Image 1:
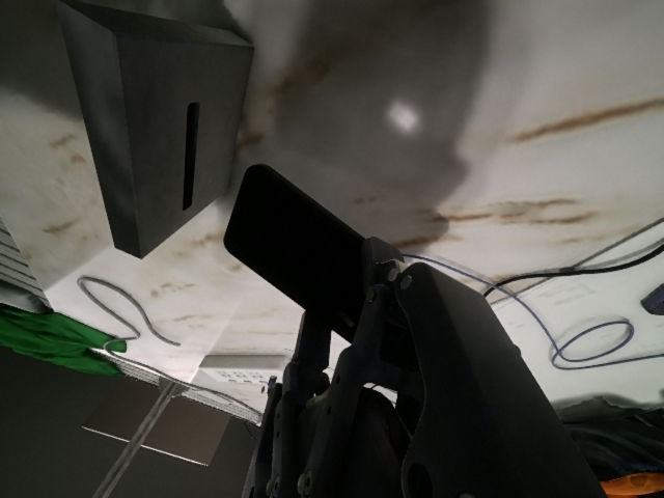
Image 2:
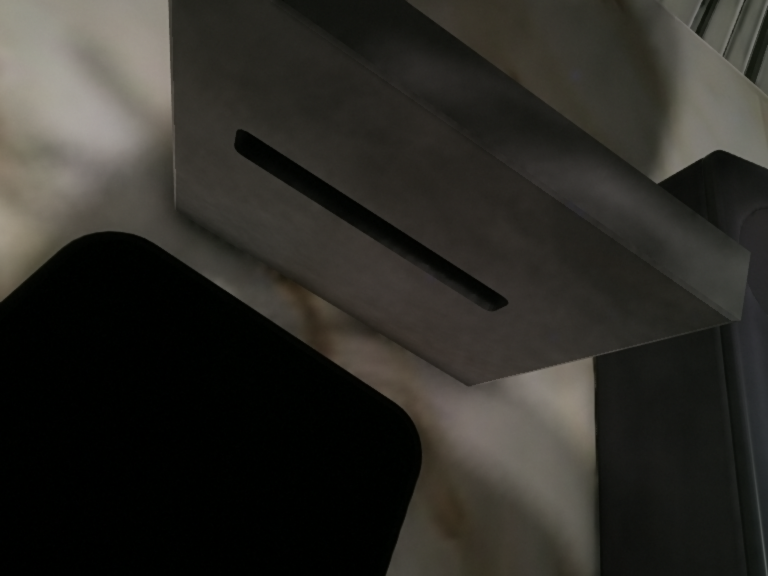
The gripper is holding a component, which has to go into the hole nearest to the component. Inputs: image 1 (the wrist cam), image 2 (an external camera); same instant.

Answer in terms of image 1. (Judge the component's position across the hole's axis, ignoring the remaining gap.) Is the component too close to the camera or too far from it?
Too close
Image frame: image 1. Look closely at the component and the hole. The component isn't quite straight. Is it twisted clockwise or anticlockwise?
clockwise
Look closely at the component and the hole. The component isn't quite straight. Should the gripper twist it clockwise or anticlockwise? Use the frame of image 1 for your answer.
anticlockwise
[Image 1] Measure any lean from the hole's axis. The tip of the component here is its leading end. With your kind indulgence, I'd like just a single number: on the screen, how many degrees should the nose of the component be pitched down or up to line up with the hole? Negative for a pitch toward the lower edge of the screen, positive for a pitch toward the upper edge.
-9°
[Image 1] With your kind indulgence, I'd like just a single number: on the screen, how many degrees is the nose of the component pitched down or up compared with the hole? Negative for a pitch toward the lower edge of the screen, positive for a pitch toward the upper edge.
+9°
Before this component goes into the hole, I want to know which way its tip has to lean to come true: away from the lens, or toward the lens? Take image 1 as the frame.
Toward the lens
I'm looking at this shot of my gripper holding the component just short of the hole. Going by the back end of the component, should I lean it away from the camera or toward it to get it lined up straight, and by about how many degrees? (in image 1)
Away from the camera, 9°
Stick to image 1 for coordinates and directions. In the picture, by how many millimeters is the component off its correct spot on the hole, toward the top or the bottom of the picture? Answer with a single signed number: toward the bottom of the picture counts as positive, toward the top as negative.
+10.0 mm
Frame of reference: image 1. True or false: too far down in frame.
True
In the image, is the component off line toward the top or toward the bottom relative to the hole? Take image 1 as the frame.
Toward the bottom
